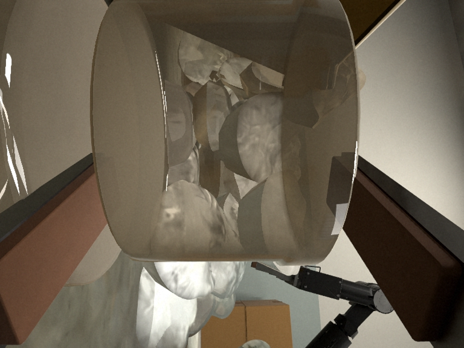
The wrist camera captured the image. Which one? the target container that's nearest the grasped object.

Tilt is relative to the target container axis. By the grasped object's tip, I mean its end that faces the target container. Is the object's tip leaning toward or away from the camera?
It's leaning away from the camera.

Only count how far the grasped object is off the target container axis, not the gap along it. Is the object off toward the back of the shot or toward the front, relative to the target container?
Toward the back

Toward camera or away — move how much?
10.0 mm toward the camera.
